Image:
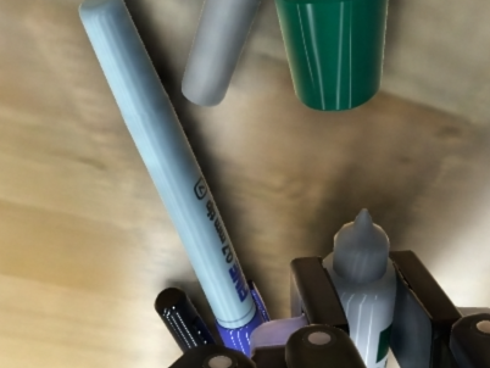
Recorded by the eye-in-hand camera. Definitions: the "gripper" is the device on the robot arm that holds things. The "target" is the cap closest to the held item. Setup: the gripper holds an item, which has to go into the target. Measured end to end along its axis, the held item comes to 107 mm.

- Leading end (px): (364, 209)
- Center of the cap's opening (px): (337, 87)
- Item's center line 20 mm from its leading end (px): (356, 284)
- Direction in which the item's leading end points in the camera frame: [-0.06, -0.81, -0.59]
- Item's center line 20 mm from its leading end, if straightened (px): (366, 273)
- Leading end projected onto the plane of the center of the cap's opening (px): (360, 91)
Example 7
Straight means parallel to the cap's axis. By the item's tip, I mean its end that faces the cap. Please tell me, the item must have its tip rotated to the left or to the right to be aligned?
To the left.
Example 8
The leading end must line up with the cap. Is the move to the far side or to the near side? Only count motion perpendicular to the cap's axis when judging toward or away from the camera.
Far side
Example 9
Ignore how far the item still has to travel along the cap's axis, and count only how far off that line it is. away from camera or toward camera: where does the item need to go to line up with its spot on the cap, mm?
away from camera, 2.4 mm
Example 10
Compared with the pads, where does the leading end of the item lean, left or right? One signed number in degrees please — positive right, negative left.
1
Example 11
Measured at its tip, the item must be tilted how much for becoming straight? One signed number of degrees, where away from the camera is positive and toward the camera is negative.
-11°
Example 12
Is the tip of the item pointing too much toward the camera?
No
